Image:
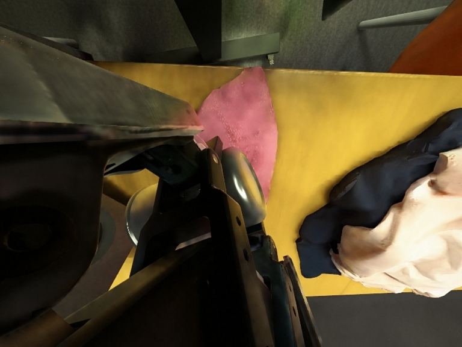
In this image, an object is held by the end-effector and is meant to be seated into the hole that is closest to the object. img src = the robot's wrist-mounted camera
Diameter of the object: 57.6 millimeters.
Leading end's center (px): [160, 218]
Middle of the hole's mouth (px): [77, 236]
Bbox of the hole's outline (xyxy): [20, 203, 115, 276]
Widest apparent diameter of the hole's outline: 100 px
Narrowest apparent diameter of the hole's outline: 66 px
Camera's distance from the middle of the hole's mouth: 20.9 cm
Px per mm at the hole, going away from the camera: 1.5
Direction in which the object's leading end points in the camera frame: [-0.87, 0.39, 0.29]
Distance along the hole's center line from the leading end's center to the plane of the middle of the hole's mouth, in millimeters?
Can't tell exactly when looking along the axis: about 68 to 90 mm. A look from the side would help.
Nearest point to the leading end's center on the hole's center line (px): [122, 230]
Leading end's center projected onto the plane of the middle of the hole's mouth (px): [112, 226]
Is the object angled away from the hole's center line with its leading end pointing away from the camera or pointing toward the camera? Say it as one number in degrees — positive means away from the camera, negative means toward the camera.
-9.0
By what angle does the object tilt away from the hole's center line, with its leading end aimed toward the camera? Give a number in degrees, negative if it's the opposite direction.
9.0
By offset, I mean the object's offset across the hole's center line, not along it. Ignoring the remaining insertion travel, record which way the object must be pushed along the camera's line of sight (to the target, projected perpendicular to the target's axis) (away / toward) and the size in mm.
Toward, 27.4 mm
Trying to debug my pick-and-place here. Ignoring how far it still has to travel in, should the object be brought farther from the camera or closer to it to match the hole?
Closer
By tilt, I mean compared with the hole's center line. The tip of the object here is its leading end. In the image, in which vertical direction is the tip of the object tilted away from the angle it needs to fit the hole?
Down
